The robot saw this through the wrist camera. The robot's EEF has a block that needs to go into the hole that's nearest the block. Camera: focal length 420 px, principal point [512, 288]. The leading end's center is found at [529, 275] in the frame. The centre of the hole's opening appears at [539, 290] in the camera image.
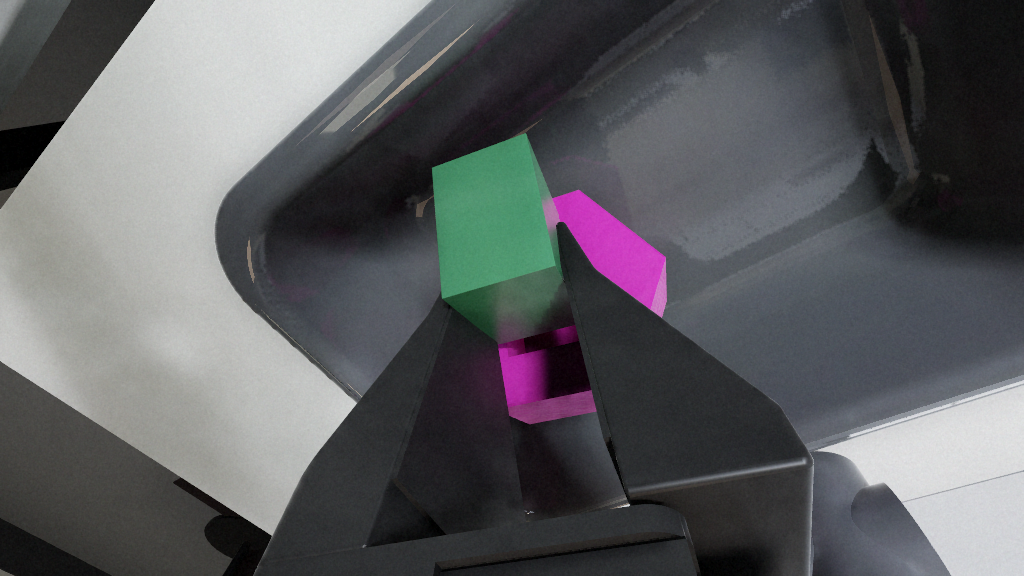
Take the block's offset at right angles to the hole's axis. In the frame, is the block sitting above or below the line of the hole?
Above
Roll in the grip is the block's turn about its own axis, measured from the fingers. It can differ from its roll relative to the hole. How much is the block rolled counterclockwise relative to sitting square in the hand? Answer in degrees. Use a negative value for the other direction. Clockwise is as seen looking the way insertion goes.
-0.2
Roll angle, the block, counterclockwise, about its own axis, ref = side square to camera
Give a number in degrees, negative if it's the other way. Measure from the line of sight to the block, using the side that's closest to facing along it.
-20.0
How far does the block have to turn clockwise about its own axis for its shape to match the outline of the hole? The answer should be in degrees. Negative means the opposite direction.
0.9
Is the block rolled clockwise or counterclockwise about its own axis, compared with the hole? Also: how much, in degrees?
0.9 degrees counterclockwise
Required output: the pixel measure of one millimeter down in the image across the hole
2.8
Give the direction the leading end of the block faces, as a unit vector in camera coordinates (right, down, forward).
[0.32, 0.40, 0.86]
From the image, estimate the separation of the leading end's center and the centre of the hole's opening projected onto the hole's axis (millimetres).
8.0
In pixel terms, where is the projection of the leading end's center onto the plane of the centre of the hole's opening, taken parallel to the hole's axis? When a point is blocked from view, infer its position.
[536, 286]
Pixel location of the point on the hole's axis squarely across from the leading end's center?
[532, 279]
